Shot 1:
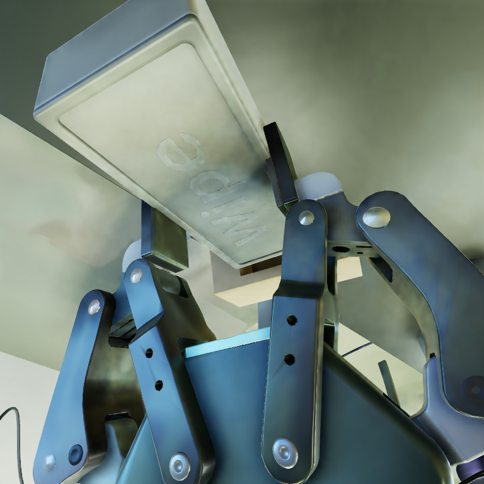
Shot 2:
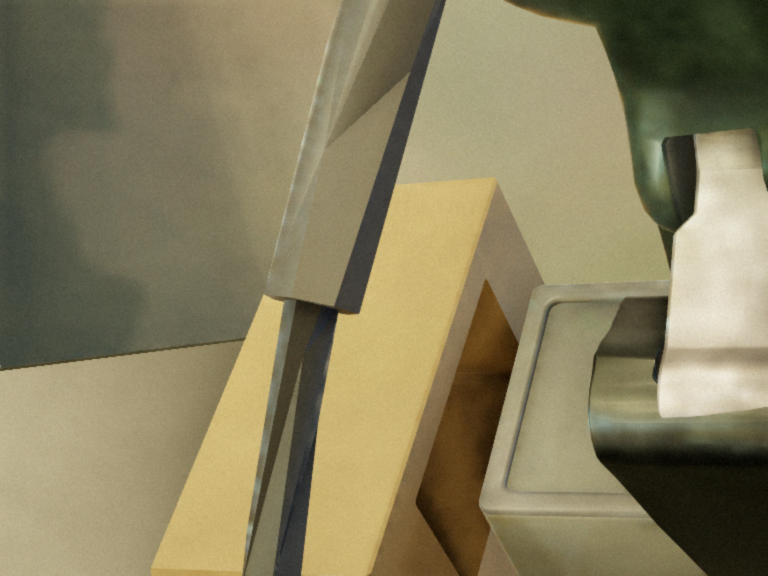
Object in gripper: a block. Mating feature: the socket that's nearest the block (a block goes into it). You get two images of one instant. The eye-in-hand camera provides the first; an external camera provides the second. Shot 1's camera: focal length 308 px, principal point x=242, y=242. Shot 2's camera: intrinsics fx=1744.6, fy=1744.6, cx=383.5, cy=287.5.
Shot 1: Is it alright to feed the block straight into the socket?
Yes. It's lined up and straight, so guide it straight in.
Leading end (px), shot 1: x=269, y=237
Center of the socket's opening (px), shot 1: x=274, y=243
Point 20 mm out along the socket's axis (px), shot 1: x=264, y=230
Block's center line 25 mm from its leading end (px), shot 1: x=254, y=218
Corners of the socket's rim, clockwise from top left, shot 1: x=234, y=235, x=309, y=210, x=321, y=253, x=240, y=276
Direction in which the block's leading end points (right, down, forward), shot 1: [0.40, 0.38, 0.83]
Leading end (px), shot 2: x=528, y=435
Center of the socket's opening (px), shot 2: x=478, y=433
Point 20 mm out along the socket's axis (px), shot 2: x=582, y=433
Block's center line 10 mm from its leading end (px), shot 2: x=581, y=435
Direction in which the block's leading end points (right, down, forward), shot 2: [-0.90, 0.04, 0.43]
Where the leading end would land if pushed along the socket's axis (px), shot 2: x=479, y=435
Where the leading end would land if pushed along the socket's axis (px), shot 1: x=274, y=243
